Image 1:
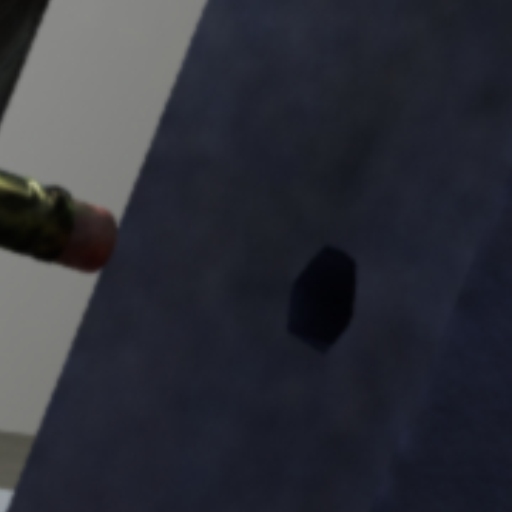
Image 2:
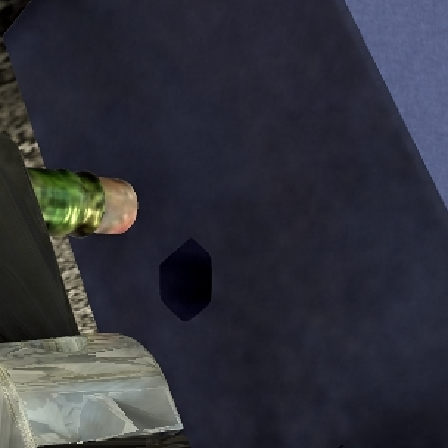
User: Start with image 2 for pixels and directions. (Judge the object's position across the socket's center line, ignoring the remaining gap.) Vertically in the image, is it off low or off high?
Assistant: High
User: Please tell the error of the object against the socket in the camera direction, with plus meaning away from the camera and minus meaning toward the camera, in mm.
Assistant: -8.2 mm
